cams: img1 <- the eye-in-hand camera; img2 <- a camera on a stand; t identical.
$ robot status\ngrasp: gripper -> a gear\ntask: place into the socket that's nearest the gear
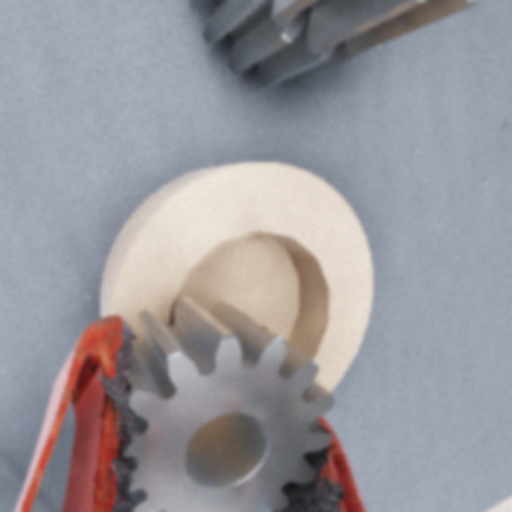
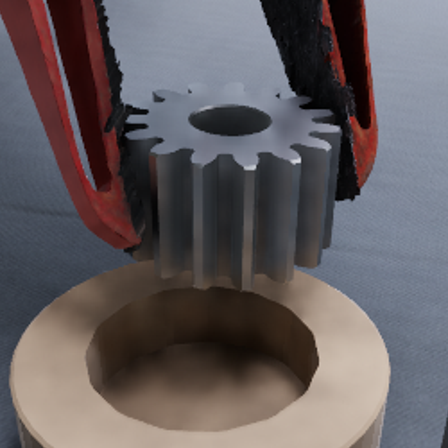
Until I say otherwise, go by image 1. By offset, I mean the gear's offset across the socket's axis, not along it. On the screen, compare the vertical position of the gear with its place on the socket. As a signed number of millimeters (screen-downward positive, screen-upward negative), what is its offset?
+9.2 mm
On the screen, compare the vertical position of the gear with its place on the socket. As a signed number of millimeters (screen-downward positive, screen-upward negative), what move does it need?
-9.2 mm
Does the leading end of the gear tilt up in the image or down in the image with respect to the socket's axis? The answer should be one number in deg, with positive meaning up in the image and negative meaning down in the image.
0.2
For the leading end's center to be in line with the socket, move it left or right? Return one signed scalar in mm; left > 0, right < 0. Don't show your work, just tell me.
-21.2
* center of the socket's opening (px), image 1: (253,326)
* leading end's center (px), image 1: (187,390)
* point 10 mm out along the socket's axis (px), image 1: (271,338)
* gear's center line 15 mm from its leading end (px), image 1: (209,423)
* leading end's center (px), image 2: (228,236)
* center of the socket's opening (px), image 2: (203,350)
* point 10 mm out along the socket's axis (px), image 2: (202,308)
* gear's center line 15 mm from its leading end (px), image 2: (229,169)
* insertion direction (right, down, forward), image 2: [-0.04, 0.81, 0.59]
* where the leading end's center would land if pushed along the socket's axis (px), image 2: (228,285)
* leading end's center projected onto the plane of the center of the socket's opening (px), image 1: (173,370)
